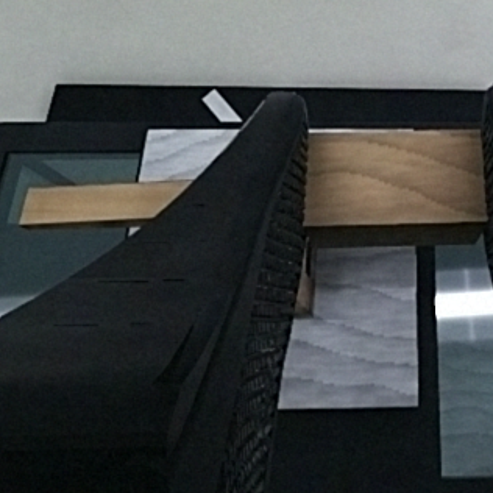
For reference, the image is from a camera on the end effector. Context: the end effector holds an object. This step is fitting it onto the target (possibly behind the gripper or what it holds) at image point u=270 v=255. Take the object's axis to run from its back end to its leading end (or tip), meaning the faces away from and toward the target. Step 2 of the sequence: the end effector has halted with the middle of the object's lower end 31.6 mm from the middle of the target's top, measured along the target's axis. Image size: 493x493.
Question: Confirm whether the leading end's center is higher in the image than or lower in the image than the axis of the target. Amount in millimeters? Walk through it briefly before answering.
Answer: Leading end at (255, 206), target at (270, 255)
Gap along the axis ≈ 31.6 mm
Pushed straight on, it lands at (275, 236)
Its miss has a component of 19.8 px toward the top of the picture
Scale that way ≈ 5.31 px/mm
Offset = 19.8 / 5.31 = 3.7 mm
=> Higher, 3.7 mm

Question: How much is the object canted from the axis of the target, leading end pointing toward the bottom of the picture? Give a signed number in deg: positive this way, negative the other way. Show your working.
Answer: Leading end at (255, 206)
10 mm back along its center line: (246, 192)
If it were straight, that would be at (246, 193)
The difference has a component of 1.8 px toward the top of the picture
At about 6.58 px/mm, that's 1.8 / 6.58 = 0.3 mm
Its back end leans asin(0.3 / 10) = 2° that way, so its leading end points toward the bottom of the picture
=> 2
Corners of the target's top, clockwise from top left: (146, 127), (415, 127), (419, 409), (92, 414)
